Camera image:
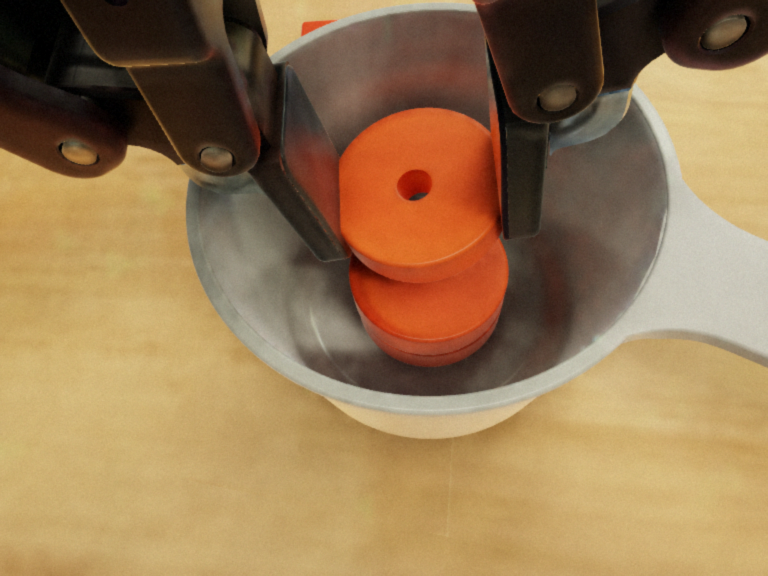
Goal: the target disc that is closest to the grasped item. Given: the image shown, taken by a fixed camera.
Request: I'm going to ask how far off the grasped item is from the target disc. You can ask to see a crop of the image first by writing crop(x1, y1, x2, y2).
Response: crop(340, 140, 650, 450)
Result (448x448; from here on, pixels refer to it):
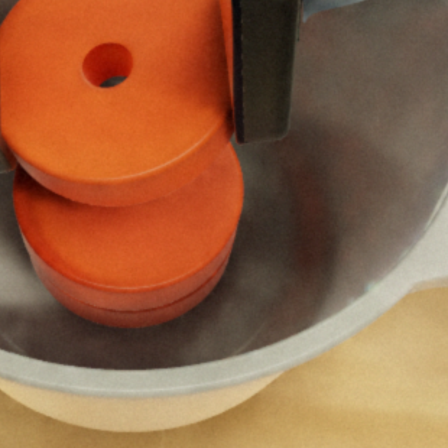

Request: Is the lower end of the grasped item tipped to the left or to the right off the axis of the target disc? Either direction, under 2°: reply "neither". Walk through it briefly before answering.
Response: Lower end at (120, 94)
10 mm back along its center line: (109, 60)
If it were straight, that would be at (119, 55)
The difference has a component of 9.9 px to the left
At about 7.03 px/mm, that's 9.9 / 7.03 = 1.4 mm
Its top leans asin(1.4 / 10) = 8° that way, so its lower end points to the right
Final answer: right

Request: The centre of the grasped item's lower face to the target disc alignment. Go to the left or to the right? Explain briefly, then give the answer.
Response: Lower end at (120, 94), target disc at (126, 182)
Gap along the axis ≈ 11.8 mm
Pushed straight on, it lands at (121, 133)
Its miss has a component of 4.9 px to the left
Scale that way ≈ 6.09 px/mm
Offset = 4.9 / 6.09 = 0.8 mm
Final answer: right

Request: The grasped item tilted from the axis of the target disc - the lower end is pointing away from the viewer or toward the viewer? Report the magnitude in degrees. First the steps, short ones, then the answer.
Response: If it were straight, the grasped item would be seen about 34° from end-on
It's seen about 30° from end-on
Its top leans 34 - 30 = 4° toward the viewer, so its lower end points away from the viewer
Final answer: away, 4°

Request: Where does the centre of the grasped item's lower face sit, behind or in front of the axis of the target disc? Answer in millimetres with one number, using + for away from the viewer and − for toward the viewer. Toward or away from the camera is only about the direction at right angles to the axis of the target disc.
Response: 9.2

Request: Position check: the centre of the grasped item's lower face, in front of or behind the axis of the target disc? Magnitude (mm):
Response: behind, 9.2 mm

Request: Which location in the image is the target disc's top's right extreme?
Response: (245, 179)

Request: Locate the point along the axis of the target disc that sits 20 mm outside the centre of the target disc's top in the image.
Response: (126, 116)

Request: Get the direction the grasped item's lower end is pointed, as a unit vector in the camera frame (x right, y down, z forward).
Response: [0.22, 0.34, 0.92]

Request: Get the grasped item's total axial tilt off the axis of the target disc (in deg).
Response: 10°
